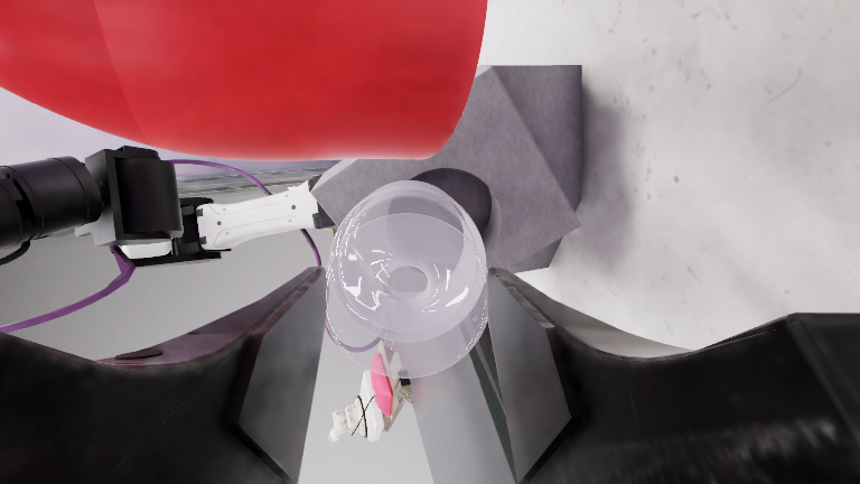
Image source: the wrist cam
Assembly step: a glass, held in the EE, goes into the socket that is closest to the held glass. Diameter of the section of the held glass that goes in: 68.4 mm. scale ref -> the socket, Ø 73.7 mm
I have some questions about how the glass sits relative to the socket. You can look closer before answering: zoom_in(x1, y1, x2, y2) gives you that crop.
zoom_in(150, 134, 500, 484)
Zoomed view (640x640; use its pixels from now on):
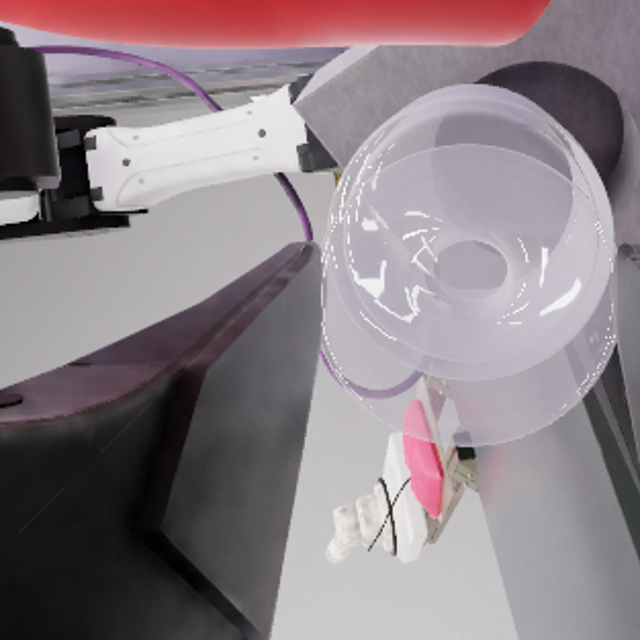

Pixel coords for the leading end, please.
(473, 192)

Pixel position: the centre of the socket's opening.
(537, 165)

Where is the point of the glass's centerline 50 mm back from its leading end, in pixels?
(472, 227)

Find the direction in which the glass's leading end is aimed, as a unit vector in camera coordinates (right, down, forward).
[-0.04, -0.18, 0.98]

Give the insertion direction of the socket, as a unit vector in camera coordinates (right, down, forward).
[-0.05, -0.37, 0.93]

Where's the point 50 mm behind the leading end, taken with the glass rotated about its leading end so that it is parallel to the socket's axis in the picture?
(475, 264)

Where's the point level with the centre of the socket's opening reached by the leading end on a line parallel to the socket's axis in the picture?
(472, 163)

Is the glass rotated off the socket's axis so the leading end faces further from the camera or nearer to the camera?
Further

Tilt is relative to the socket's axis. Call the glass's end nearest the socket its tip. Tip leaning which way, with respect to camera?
Away from the camera.

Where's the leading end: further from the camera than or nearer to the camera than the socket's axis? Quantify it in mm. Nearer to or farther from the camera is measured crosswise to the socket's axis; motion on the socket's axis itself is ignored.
Nearer, 4 mm

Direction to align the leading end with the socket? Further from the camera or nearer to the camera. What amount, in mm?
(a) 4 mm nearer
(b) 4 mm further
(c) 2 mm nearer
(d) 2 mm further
b
